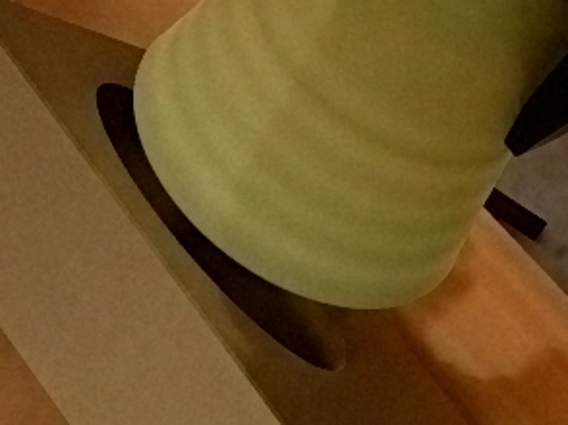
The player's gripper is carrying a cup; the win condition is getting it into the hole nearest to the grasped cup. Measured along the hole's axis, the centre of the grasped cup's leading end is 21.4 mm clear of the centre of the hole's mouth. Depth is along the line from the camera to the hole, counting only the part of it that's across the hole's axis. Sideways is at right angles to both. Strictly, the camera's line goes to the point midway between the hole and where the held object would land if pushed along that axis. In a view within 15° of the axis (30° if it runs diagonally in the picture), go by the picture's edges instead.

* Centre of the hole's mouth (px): [224, 225]
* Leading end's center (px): [299, 159]
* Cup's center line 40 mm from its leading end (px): [402, 27]
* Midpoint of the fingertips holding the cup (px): [432, 20]
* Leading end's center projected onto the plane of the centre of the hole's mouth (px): [223, 225]
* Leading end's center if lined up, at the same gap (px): [299, 159]
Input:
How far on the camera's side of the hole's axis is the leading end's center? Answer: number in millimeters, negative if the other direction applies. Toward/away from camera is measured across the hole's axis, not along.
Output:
0.5
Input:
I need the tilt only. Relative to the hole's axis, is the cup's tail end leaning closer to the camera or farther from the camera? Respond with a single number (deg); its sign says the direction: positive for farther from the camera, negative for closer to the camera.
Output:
-27
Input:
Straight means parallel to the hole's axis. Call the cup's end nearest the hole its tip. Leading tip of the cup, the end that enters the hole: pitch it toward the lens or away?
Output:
Toward the lens
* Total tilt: 28 deg
